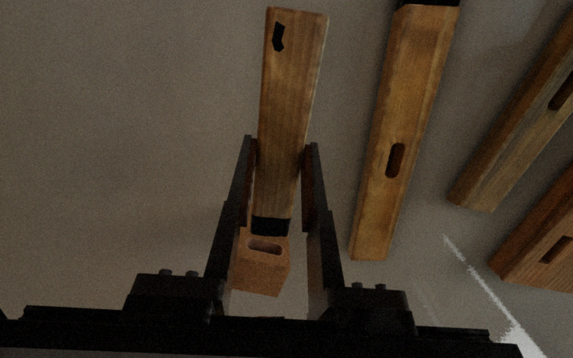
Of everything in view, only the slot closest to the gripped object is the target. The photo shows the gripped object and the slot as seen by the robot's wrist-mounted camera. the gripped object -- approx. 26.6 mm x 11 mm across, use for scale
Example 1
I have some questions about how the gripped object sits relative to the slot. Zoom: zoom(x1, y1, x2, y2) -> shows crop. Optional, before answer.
zoom(160, 60, 380, 280)
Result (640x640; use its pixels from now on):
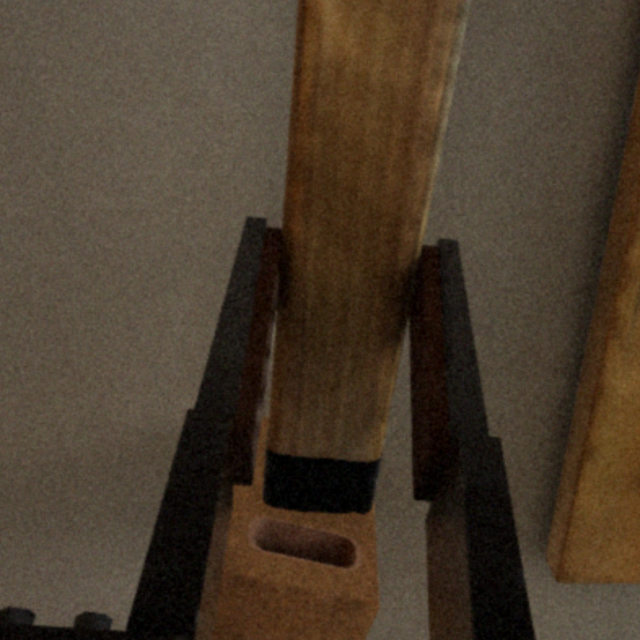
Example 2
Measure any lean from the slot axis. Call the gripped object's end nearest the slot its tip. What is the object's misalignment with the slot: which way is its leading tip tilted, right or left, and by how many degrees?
Right, 9 degrees
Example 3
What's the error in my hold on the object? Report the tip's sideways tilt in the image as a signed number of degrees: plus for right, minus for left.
9°
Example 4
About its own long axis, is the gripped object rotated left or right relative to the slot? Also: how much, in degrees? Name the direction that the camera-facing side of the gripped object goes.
1° right
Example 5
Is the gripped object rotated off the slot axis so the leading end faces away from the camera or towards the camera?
away
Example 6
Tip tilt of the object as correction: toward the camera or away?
As correction, the tip should be tilted 10° toward the camera.
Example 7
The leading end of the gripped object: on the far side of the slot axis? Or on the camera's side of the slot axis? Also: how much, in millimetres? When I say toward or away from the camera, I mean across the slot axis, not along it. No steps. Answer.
6.5 mm to the camera's side
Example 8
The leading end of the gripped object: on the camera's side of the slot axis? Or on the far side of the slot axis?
camera's side
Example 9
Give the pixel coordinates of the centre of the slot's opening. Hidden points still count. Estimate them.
[305, 543]
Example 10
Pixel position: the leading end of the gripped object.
[317, 498]
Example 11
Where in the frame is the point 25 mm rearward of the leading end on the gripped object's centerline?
[327, 422]
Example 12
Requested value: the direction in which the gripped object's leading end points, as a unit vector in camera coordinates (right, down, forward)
[-0.13, 0.80, 0.59]
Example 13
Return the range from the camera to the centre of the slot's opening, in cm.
20.6 cm
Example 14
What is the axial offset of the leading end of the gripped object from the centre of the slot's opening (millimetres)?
20.3
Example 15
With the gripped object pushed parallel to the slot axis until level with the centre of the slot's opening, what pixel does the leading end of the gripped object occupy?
[295, 558]
